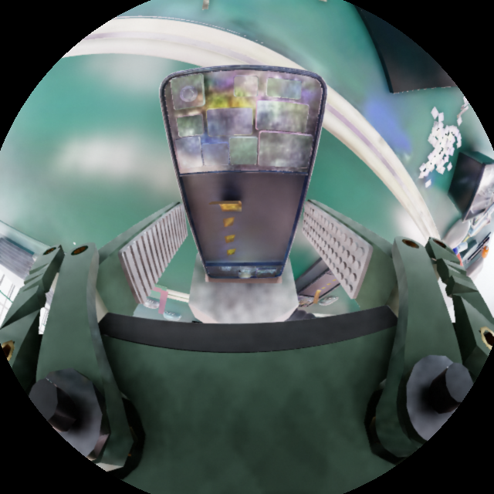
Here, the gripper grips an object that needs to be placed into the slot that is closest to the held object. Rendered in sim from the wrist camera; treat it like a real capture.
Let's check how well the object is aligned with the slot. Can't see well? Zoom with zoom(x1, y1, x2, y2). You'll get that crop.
zoom(60, 20, 360, 320)
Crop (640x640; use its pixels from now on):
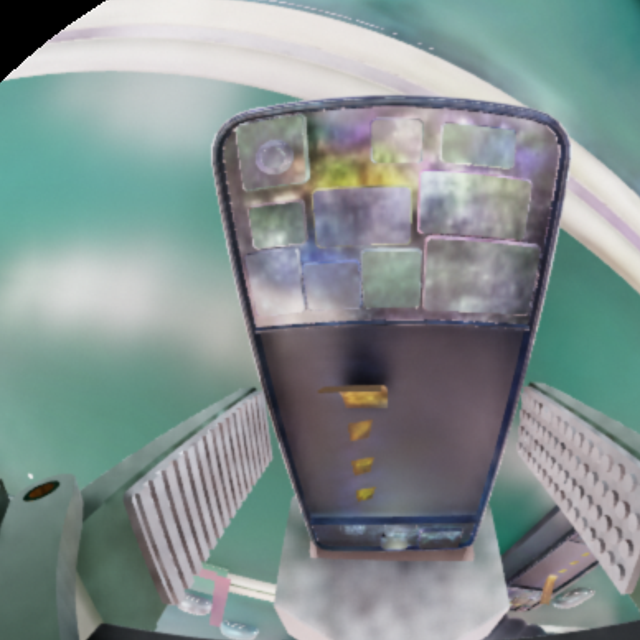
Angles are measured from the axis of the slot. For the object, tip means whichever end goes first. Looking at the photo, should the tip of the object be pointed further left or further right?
It should be pointed further left.
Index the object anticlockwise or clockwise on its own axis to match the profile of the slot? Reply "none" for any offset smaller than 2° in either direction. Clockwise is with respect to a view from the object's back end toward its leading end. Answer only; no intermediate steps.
none
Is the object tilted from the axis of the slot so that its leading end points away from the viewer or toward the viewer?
away
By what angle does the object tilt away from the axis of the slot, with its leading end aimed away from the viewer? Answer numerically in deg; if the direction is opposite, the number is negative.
+4
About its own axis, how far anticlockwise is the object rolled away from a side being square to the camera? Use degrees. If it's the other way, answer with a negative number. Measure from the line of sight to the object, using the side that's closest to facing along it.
0
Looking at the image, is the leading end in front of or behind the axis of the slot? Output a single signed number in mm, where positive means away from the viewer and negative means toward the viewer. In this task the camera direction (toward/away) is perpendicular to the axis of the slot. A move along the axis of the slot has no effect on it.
0
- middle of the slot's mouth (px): (392, 550)
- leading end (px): (394, 545)
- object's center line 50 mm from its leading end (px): (393, 479)
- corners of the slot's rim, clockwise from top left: (311, 537), (472, 541), (475, 561), (308, 557)
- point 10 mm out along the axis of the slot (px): (394, 538)
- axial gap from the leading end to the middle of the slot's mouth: 4 mm
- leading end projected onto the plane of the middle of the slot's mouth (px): (393, 550)
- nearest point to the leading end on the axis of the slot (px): (393, 546)
